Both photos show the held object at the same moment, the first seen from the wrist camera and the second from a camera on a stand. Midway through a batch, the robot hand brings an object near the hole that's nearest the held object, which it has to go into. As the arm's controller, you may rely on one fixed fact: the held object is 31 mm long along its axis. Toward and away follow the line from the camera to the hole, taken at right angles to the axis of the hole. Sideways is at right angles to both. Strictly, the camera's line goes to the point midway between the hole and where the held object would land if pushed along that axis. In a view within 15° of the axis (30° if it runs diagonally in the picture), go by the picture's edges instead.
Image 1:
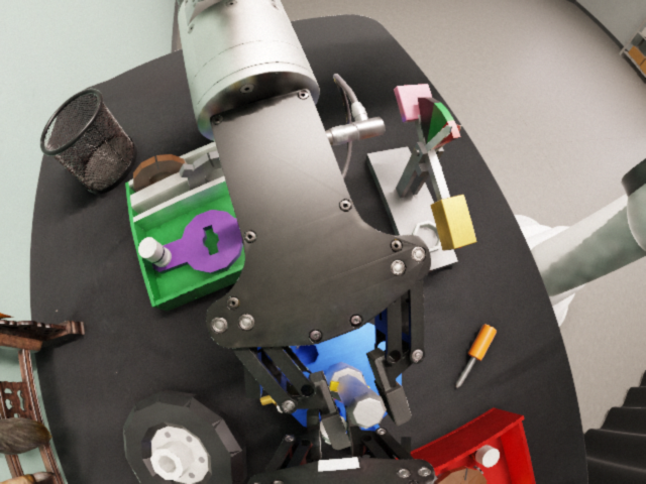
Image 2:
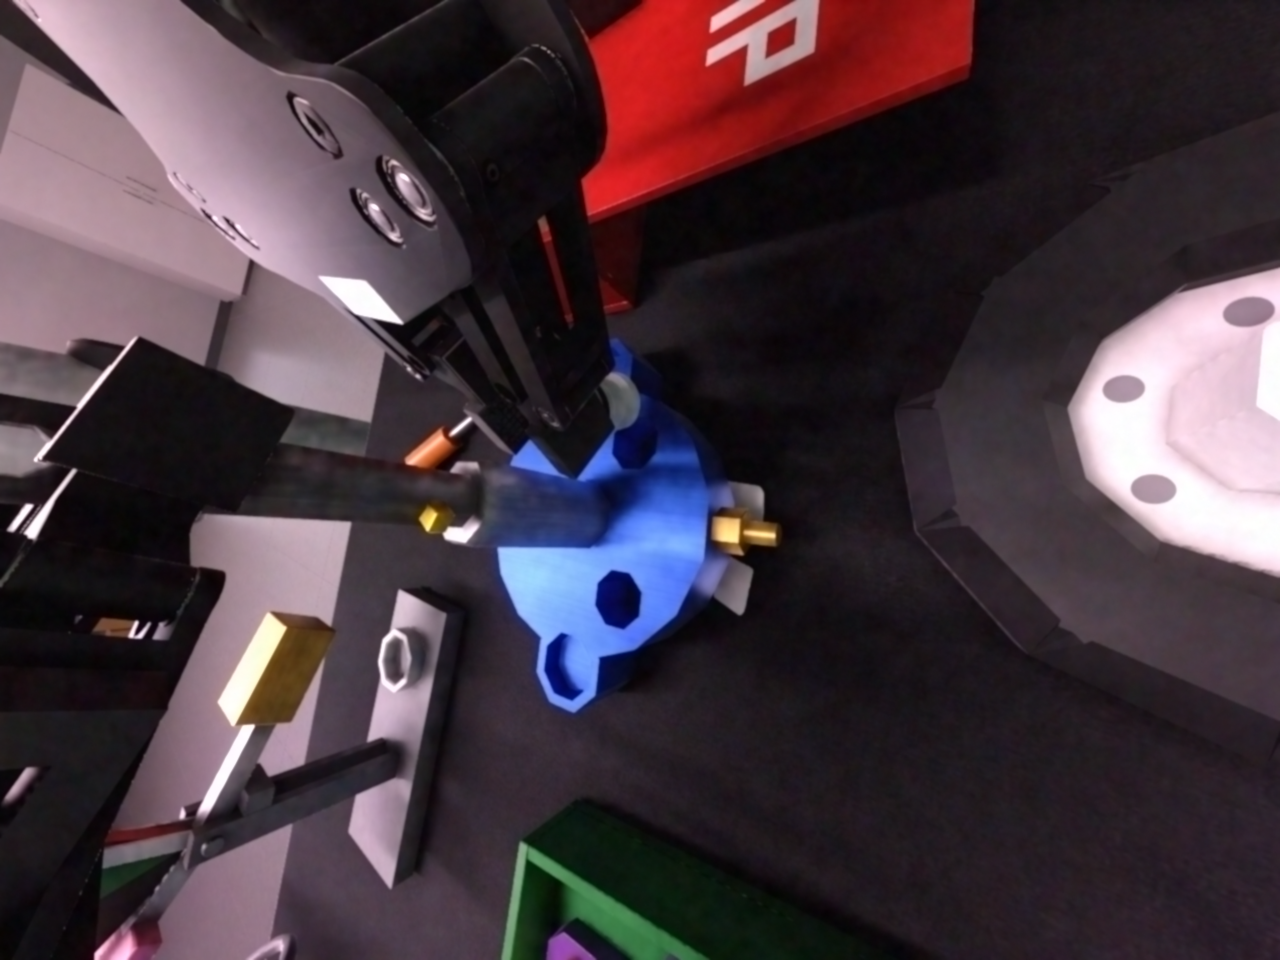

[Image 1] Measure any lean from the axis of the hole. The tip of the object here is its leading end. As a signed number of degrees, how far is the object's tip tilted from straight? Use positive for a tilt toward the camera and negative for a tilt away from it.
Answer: -27°

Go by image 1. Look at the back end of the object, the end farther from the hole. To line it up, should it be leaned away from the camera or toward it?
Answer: Away

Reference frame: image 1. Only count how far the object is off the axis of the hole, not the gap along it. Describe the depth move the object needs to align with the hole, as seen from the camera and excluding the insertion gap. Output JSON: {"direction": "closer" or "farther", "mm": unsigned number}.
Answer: {"direction": "closer", "mm": 12}
